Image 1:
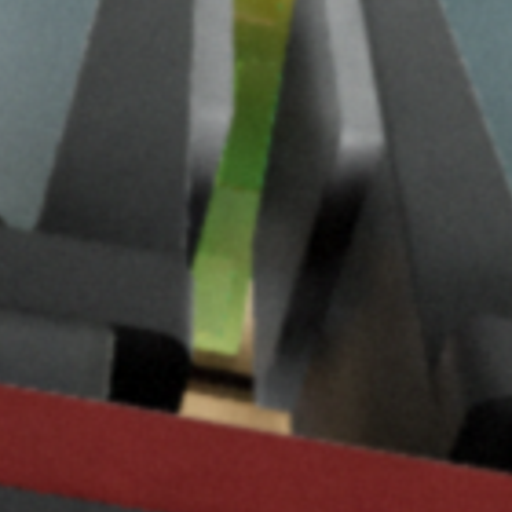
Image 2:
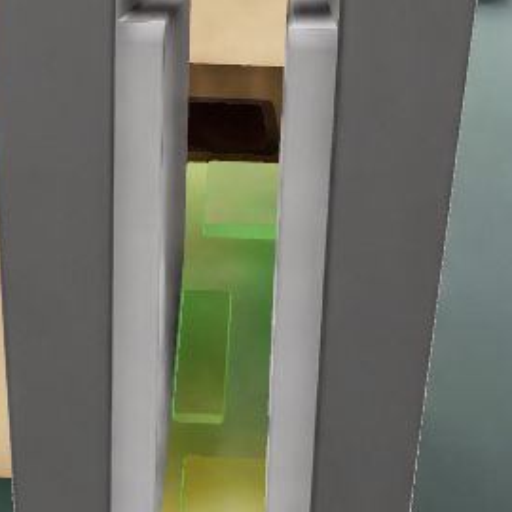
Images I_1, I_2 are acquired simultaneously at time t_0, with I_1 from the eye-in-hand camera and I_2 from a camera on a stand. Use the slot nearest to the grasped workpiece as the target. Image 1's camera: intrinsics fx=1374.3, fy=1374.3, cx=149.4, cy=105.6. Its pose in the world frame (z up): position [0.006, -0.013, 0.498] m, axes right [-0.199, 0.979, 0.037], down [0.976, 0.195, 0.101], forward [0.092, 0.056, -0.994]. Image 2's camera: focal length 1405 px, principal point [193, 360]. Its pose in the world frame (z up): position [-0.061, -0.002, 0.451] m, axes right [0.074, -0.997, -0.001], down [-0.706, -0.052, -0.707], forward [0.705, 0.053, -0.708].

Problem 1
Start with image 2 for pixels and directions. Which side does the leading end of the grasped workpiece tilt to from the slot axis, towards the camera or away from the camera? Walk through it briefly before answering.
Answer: Leading end at [235, 161]
30 mm back along its center line: [216, 458]
If it were straight, that would be at [214, 410]
The difference has a component of 53.6 px away from the camera
At about 8.94 px/mm, that's 53.6 / 8.94 = 6.0 mm
Its back end leans asin(6.0 / 30) = 12° that way, so its leading end points towards the camera
Final answer: Towards
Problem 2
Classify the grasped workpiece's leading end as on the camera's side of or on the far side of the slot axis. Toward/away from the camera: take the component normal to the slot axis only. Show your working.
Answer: Image 2: leading end at [235, 161], slot at [209, 125]
Image 1: leading end at [191, 347], slot at [217, 376]
Let g be the gap along the axis, d the offset away from image 2's camera, and s the offset to the right in image 2
s ≈ 2.7 mm
In image 2 it looks 2.9 mm out along the axis: 0.58 g + 0.81 d - 0.01 s = 2.9
In image 1 it looks 2.0 mm out along the axis: 0.96 g + 0.27 d - 0.02 s = 2.0
Solving: g = 1.4 mm, d = 2.6 mm
Final answer: Far side
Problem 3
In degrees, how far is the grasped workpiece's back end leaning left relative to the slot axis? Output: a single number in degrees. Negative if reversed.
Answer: -1
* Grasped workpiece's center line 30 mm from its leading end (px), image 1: [248, 28]
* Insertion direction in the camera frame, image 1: [-0.20, 0.98, 0.09]
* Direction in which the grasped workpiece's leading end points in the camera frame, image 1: [-0.18, 0.98, -0.11]
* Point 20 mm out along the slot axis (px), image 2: [191, 277]
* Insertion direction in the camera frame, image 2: [0.07, -0.71, 0.70]
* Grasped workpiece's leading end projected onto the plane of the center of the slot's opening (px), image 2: [236, 151]
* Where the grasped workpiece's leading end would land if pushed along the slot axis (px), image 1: [187, 363]
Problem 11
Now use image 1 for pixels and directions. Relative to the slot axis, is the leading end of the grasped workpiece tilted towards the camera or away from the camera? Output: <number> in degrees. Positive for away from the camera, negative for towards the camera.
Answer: -11
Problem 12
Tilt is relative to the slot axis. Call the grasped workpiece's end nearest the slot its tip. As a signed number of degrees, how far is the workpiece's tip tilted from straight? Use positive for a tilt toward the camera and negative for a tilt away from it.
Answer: +11°
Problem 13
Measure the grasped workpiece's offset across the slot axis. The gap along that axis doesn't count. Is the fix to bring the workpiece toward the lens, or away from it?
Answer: Toward the lens, 2.3 mm.
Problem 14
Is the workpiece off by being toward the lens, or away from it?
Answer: Away from the lens, 2.3 mm.
